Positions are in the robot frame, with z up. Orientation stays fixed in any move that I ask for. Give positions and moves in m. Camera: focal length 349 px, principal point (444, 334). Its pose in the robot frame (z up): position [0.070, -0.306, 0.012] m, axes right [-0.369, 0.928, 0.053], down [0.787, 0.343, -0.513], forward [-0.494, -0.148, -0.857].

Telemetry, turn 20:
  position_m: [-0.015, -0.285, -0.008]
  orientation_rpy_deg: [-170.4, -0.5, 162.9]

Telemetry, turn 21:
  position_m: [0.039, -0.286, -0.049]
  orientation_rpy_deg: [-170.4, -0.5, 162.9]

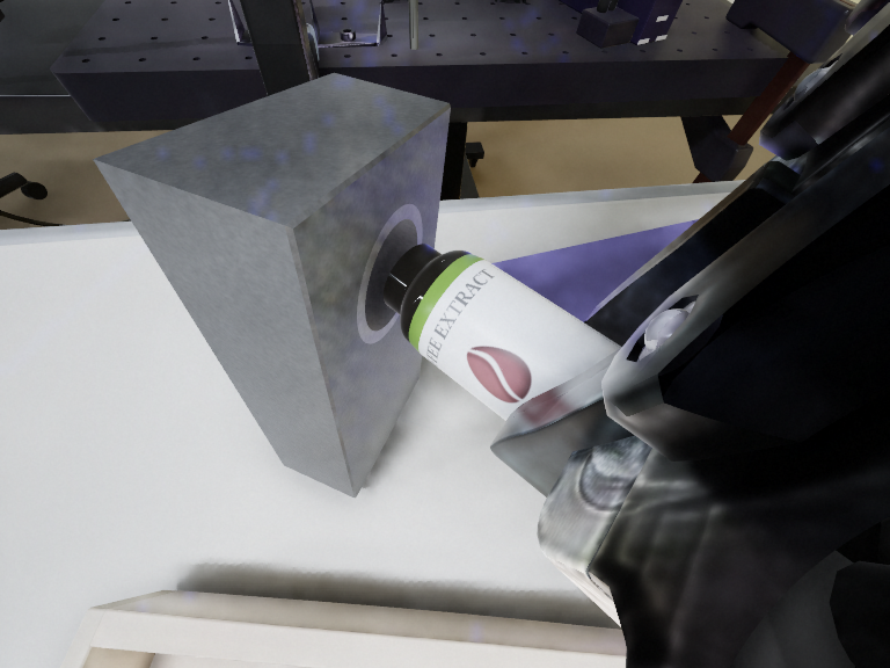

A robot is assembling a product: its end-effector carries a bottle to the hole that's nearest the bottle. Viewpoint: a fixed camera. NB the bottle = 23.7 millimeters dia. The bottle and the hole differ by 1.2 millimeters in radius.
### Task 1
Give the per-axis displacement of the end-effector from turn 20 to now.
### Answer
[0.054, -0.001, -0.041]
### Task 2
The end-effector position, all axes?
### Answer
[0.039, -0.286, -0.049]
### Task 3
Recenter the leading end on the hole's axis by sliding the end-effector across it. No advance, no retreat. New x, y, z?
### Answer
[0.039, -0.286, -0.051]
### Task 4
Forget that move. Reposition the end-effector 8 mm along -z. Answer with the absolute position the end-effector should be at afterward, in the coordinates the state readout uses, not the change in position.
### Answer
[0.039, -0.286, -0.057]
